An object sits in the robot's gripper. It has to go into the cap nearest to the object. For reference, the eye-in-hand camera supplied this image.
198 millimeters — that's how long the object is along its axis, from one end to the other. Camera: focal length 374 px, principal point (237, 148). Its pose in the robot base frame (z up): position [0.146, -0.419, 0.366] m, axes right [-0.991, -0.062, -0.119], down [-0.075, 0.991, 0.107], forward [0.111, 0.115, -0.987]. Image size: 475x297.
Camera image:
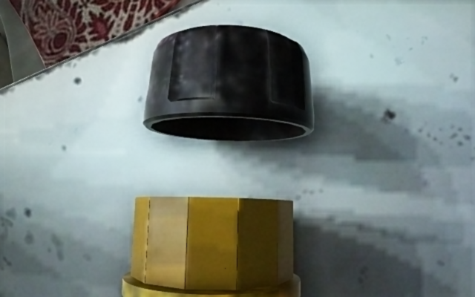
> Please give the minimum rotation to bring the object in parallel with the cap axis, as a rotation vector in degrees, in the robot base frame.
[-3, 0, -1]

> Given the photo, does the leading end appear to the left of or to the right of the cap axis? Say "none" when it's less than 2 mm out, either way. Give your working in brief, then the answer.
Leading end at (215, 199), cap at (228, 131)
Gap along the axis ≈ 21.1 mm
Pushed straight in, it lands at (217, 129)
Its miss has a component of 11.0 px left
Scale that way ≈ 3.24 px/mm
Offset = 11.0 / 3.24 = 3.4 mm
So: left

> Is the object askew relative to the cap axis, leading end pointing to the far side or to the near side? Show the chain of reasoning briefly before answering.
If it were straight, the object would be seen about 92° from end-on
It's seen about 89° from end-on
Its tail end leans 92 - 89 = 3° to the near side, so its leading end points to the far side
So: far side

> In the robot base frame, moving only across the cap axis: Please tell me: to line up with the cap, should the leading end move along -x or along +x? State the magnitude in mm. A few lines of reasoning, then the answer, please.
Move right ≈ 3.4 mm, along [-0.99, -0.03, -0.15]
Move to the far side ≈ 2.6 mm, along [0.15, 0.21, -0.97]
x: 3.4 × -0.99 + 2.6 × 0.15 = -3.0 mm
So: -x, 3.0 mm

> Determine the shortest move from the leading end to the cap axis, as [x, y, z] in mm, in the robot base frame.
[-3.0, 0.5, -3.0]

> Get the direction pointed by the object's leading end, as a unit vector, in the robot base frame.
[0.07, -0.96, -0.26]

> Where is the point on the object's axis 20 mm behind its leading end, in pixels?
(213, 268)

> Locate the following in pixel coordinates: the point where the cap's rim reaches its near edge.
(230, 117)

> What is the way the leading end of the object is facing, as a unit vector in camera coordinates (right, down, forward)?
[0.02, -0.99, 0.16]
